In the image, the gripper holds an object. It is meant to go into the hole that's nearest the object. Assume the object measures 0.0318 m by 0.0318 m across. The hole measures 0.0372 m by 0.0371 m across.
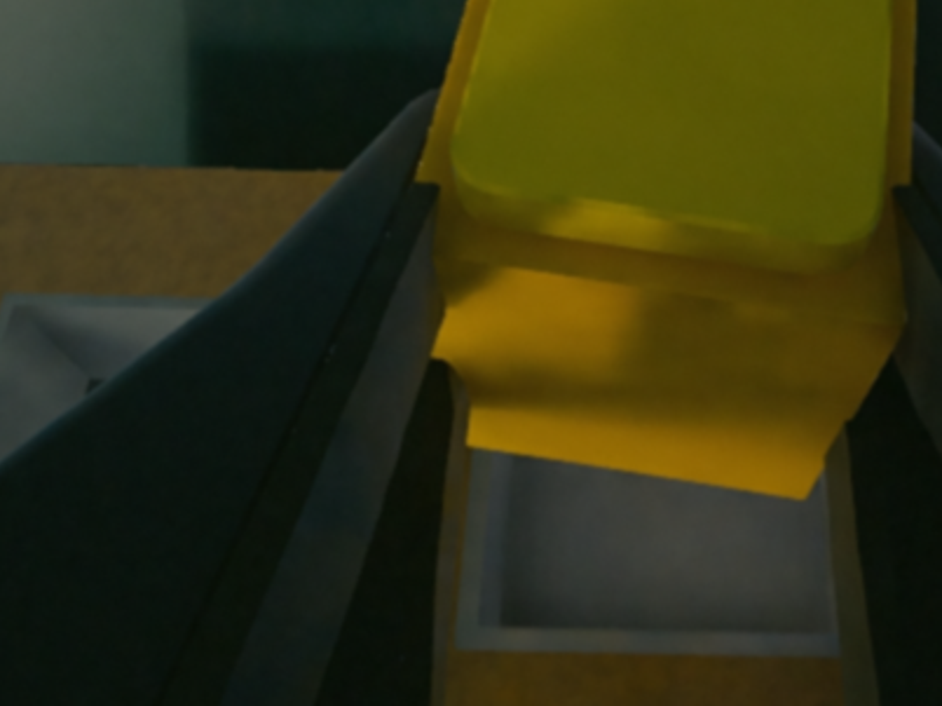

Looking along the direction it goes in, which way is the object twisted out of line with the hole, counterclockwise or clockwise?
It's twisted 8° clockwise out of line.
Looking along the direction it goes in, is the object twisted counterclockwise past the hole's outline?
No.
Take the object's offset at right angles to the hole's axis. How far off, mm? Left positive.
3.2 mm
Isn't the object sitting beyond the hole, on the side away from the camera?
Yes
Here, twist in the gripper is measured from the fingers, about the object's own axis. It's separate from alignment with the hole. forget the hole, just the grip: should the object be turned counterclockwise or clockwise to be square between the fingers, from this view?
counterclockwise
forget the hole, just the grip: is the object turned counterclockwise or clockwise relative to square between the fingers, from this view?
clockwise
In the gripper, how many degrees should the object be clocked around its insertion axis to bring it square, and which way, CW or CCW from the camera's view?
8° CCW
